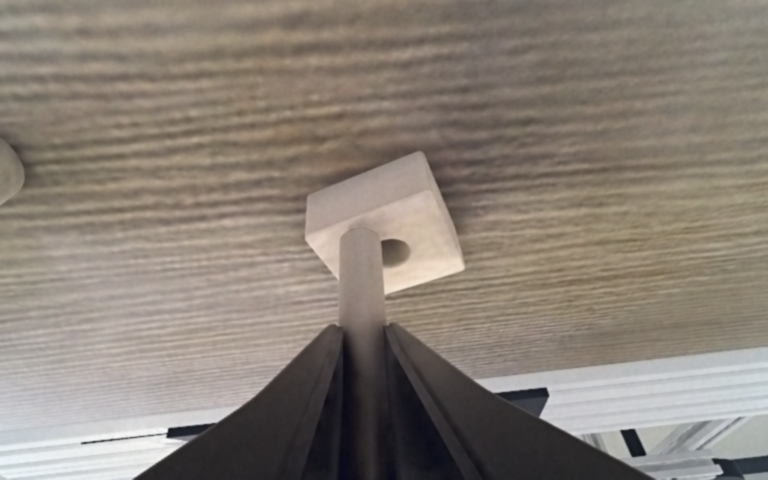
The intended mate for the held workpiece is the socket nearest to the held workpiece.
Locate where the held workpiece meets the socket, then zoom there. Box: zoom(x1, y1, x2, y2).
zoom(220, 150, 500, 430)
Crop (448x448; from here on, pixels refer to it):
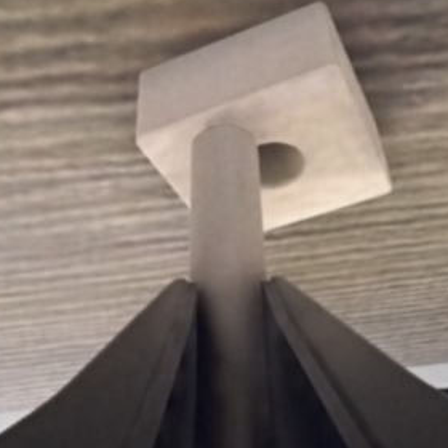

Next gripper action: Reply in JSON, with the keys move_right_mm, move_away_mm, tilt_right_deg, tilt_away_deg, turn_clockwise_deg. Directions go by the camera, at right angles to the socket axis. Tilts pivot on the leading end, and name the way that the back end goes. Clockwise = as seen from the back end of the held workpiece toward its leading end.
{"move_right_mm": 6.3, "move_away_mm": 9.1, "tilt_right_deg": 2, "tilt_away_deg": 0, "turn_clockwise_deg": 0}

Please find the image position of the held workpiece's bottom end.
(224, 145)

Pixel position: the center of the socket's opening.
(271, 167)

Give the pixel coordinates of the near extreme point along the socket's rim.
(270, 144)

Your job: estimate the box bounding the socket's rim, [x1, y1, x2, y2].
[238, 145, 304, 189]

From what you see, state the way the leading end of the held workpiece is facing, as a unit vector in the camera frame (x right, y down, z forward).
[-0.05, -0.73, 0.68]

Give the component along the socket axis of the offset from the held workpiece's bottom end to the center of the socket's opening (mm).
3.2

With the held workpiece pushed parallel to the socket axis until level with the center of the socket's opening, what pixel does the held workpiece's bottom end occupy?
(223, 128)

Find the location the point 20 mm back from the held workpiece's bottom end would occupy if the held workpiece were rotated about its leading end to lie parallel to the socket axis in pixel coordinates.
(232, 271)

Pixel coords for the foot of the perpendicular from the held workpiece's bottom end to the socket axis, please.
(274, 184)

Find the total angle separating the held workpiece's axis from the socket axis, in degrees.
1.9
